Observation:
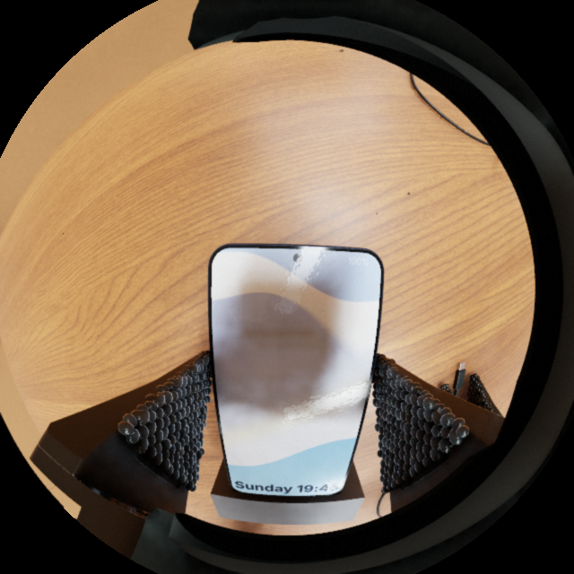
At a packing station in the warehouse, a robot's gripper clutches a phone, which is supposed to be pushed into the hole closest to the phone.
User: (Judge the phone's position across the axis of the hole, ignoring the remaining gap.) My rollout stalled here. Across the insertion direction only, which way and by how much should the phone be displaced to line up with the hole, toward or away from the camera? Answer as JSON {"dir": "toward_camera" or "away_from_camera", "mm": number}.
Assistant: {"dir": "away_from_camera", "mm": 3}
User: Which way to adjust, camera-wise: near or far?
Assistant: Far.
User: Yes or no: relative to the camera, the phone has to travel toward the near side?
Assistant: No
